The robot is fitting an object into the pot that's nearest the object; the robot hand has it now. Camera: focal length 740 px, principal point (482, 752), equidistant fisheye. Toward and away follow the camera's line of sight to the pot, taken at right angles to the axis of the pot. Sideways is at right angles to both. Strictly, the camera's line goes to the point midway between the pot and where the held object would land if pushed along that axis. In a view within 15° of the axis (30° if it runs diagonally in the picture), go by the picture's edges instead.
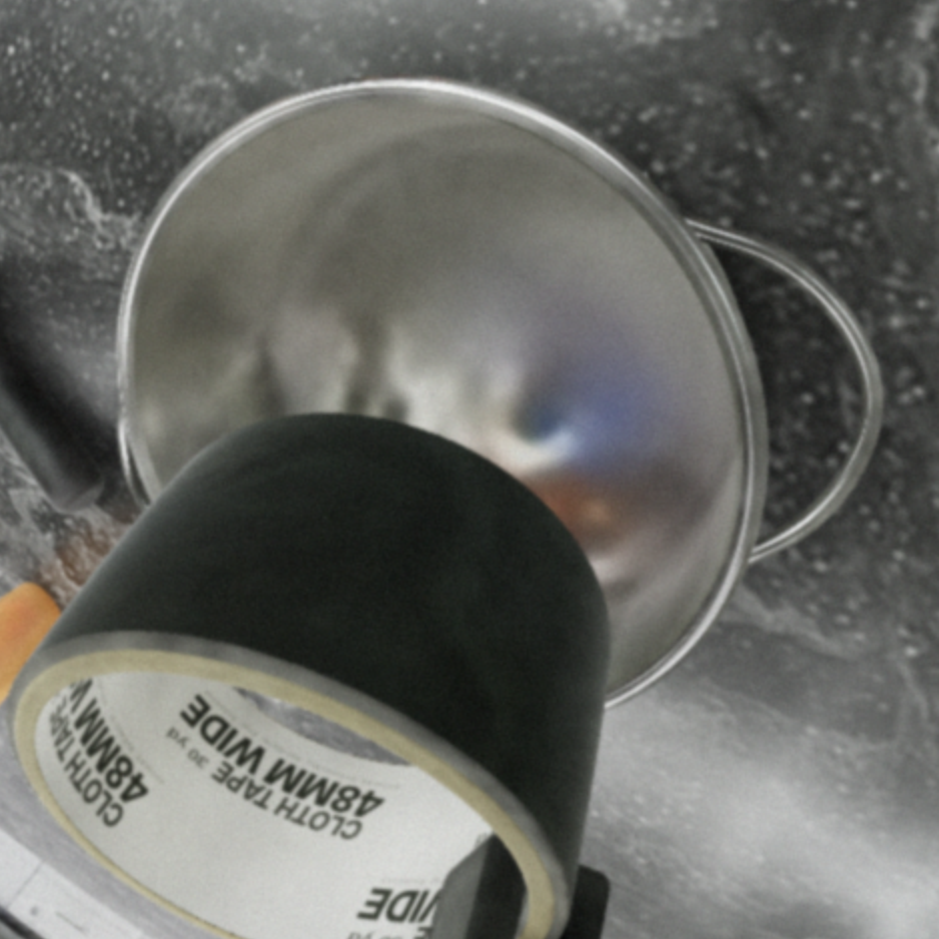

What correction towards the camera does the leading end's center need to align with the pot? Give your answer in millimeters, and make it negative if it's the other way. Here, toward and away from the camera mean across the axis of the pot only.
22.9
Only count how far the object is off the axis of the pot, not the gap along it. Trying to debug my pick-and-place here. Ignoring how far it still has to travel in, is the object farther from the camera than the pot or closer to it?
Farther
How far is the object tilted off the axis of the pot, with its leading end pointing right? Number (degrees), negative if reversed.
-11
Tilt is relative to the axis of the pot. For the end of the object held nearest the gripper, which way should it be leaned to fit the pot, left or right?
left
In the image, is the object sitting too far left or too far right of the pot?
Right
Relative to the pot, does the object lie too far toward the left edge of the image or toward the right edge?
It lies too far toward the right edge.
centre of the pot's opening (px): (378, 453)
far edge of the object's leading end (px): (263, 727)
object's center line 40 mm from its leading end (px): (285, 813)
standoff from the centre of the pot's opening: 9.6 mm
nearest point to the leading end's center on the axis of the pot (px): (347, 477)
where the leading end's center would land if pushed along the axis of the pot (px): (390, 602)
